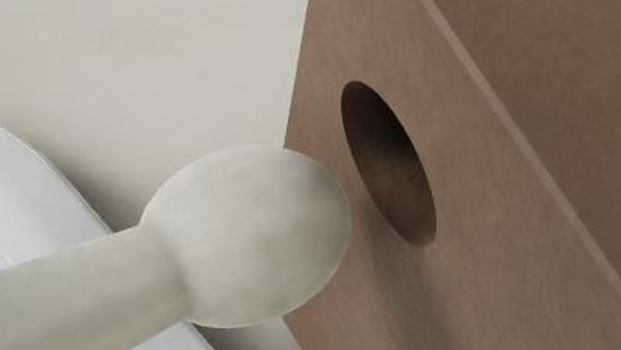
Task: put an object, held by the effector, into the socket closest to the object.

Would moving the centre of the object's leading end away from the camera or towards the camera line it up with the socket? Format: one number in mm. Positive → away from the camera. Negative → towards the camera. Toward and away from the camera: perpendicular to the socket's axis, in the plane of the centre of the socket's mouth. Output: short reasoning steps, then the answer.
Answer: Leading end at [340, 193], socket at [388, 165]
Gap along the axis ≈ 3.1 mm
Pushed straight in, it lands at [371, 180]
Its miss has a component of 21.2 px away from the camera
Scale that way ≈ 3.89 px/mm
Offset = 21.2 / 3.89 = 5.4 mm
Answer: -5.4
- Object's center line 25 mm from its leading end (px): [72, 311]
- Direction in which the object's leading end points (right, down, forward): [0.76, -0.38, 0.53]
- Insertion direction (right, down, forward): [0.76, -0.38, 0.53]
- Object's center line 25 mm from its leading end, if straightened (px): [71, 310]
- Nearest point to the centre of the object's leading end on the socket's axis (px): [356, 178]
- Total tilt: 1°
